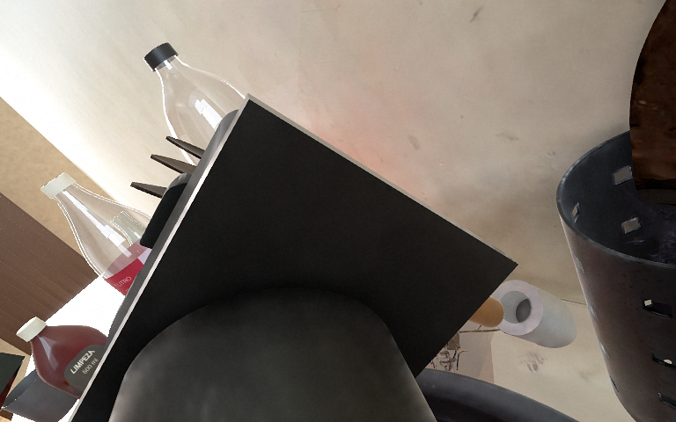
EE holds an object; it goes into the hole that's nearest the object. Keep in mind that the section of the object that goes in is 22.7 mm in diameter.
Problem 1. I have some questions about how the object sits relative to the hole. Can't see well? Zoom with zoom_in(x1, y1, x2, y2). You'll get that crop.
zoom_in(460, 270, 560, 370)
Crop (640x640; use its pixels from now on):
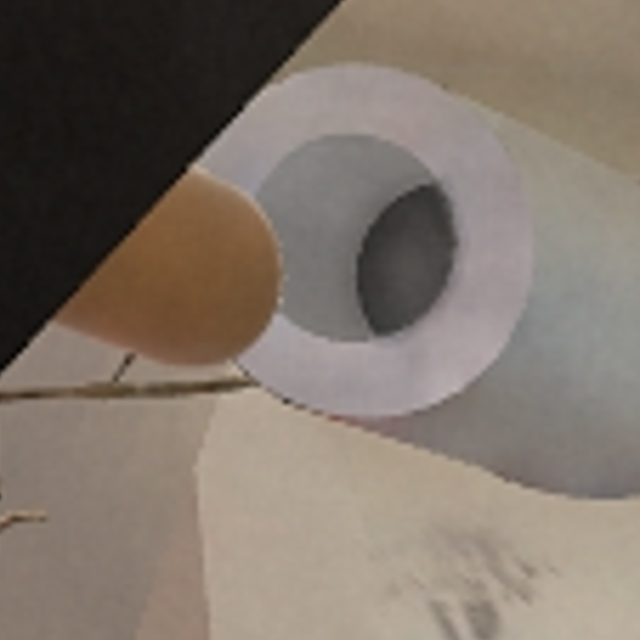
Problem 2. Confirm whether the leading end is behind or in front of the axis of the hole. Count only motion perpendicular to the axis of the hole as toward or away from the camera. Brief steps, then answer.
Leading end at (204, 278), hole at (347, 236)
Gap along the axis ≈ 33.5 mm
Pushed straight in, it lands at (358, 334)
Its miss has a component of 40.2 px toward the viewer
Scale that way ≈ 8.26 px/mm
Offset = 40.2 / 8.26 = 4.9 mm
Final answer: in front
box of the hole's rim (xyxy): [248, 133, 456, 341]
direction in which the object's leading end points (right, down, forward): [0.80, 0.40, 0.45]
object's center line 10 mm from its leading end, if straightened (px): (154, 260)
